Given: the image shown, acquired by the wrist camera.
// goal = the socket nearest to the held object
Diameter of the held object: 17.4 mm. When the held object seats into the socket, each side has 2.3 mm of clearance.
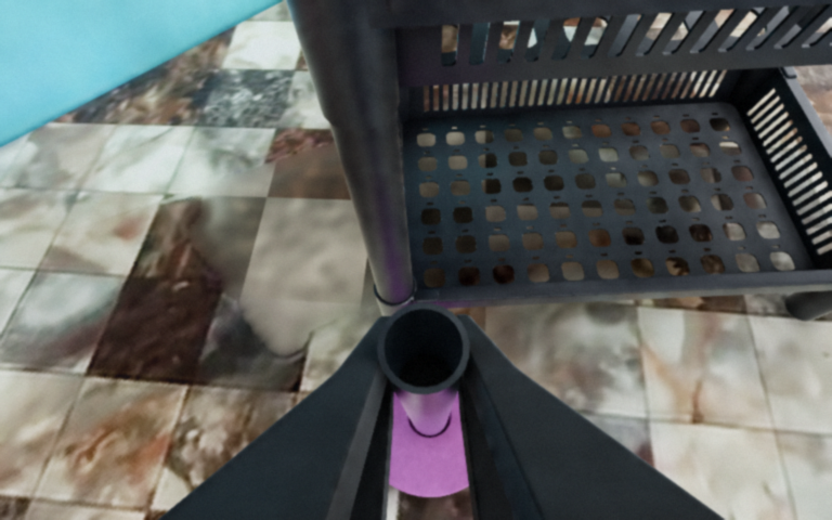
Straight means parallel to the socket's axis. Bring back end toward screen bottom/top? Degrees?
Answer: Toward screen top, 2°
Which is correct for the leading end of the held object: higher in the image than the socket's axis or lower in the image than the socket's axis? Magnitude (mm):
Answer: 1.6 mm lower
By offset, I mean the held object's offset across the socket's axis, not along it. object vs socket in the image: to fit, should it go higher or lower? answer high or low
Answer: high
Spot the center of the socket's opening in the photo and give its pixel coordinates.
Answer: (429, 413)
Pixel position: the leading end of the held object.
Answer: (429, 415)
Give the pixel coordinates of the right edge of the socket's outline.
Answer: (451, 413)
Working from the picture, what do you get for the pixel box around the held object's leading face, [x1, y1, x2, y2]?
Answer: [411, 396, 447, 435]
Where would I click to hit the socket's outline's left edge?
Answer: (406, 413)
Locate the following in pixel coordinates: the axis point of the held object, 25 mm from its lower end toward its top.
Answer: (429, 410)
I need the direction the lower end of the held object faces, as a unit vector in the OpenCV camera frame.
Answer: [0.04, 0.41, 0.91]
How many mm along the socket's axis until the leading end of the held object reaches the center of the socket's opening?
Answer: Can't tell exactly when looking along the axis: about 0 to 17 mm. A side view would help.
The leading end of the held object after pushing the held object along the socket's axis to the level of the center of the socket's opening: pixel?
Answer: (429, 416)
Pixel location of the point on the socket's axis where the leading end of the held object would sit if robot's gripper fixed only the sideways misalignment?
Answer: (429, 412)
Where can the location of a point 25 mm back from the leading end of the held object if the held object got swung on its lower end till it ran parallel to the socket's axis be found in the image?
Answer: (429, 408)
